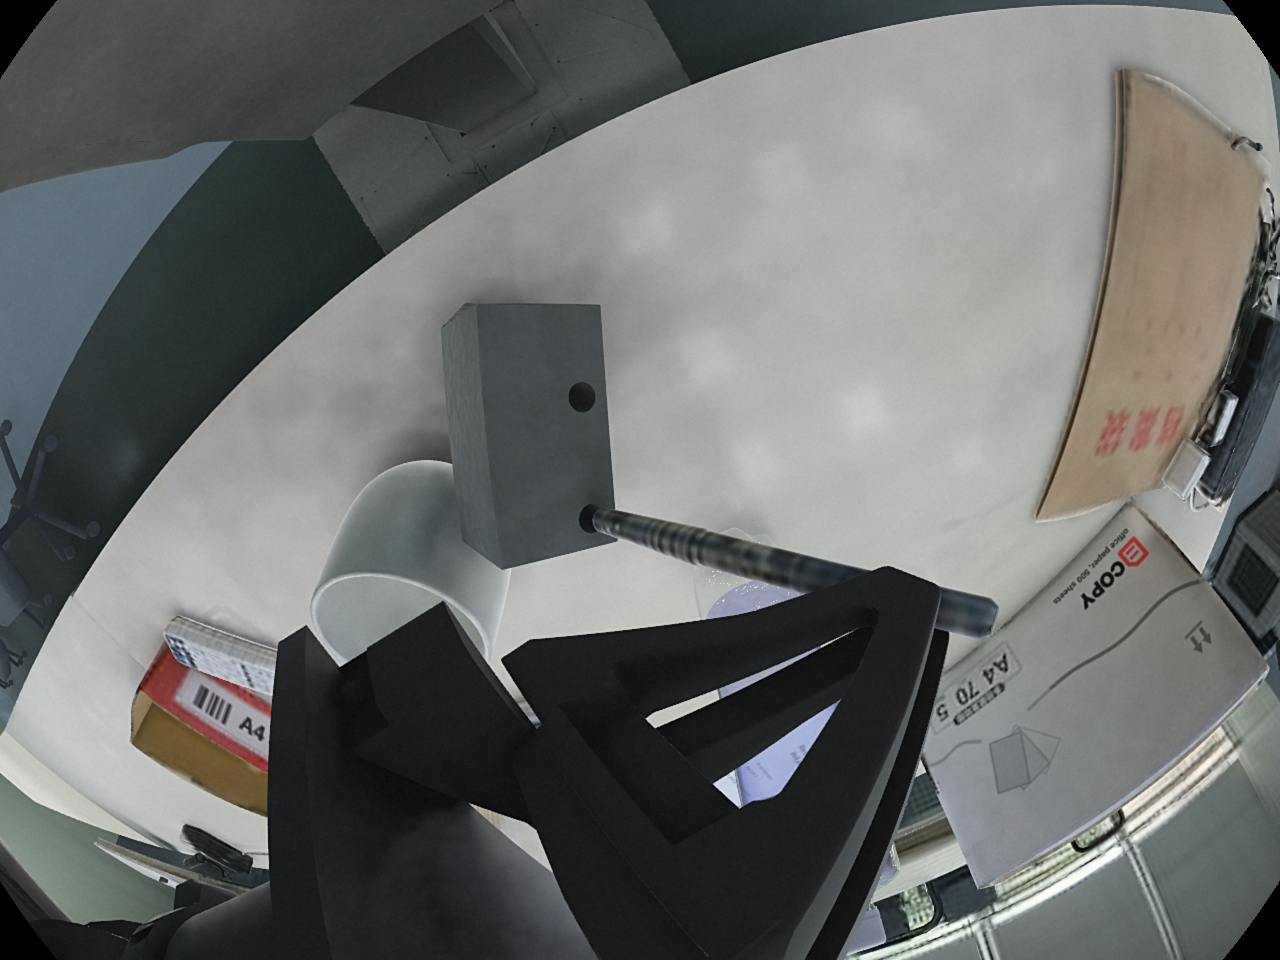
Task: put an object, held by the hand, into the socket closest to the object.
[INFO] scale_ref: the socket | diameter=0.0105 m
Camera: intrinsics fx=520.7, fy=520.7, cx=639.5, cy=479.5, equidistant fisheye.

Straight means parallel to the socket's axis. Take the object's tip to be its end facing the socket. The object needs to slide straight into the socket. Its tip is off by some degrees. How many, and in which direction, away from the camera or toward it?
5.1 degrees, toward the camera.
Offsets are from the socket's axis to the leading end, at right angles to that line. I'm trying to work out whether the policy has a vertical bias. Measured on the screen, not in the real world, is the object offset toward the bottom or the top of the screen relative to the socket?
Top
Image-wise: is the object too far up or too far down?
Too far up
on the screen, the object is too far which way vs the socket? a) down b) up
b
